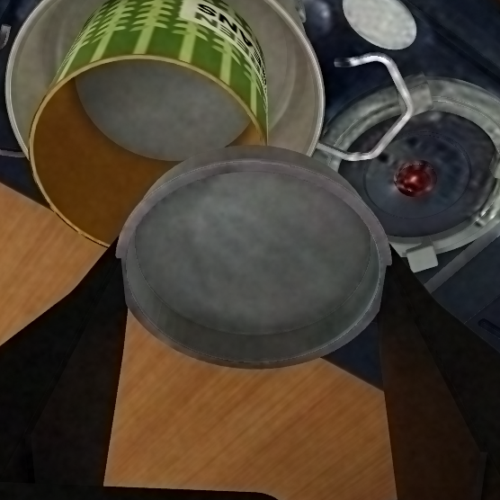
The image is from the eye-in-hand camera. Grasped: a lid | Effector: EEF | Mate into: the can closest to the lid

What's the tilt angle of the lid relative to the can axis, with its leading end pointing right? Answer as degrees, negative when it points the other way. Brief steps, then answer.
Leading end at (252, 245)
10 mm back along its center line: (251, 273)
If it were straight, that would be at (251, 273)
The difference has a component of 0.4 px right
At about 4.31 px/mm, that's 0.4 / 4.31 = 0.1 mm
Its tail end leans asin(0.1 / 10) = 1° that way, so its leading end points left
Answer: -1
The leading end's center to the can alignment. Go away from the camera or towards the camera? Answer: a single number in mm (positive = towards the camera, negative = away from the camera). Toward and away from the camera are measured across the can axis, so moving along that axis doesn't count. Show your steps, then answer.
Leading end at (252, 245), can at (148, 164)
Gap along the axis ≈ 18.2 mm
Pushed straight in, it lands at (252, 200)
Its miss has a component of 22.5 px away from the camera
Scale that way ≈ 3.11 px/mm
Offset = 22.5 / 3.11 = 7.2 mm
Answer: +7.2
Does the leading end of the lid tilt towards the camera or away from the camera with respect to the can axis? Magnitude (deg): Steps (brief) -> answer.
Leading end at (252, 245)
10 mm back along its center line: (251, 273)
If it were straight, that would be at (251, 273)
The difference has a component of 0.4 px away from the camera
At about 3.28 px/mm, that's 0.4 / 3.28 = 0.1 mm
Its tail end leans asin(0.1 / 10) = 1° that way, so its leading end points towards the camera
Answer: towards, 1°
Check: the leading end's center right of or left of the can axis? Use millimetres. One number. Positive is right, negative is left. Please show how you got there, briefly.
Leading end at (252, 245), can at (148, 164)
Gap along the axis ≈ 18.2 mm
Pushed straight in, it lands at (252, 200)
Its miss has a component of 108.5 px right
Scale that way ≈ 3.79 px/mm
Offset = 108.5 / 3.79 = 28.6 mm
Answer: +28.6
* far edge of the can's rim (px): (140, 252)
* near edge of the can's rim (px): (157, 59)
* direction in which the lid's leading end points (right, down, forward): [0.04, -0.51, 0.86]
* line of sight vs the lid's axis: 41°
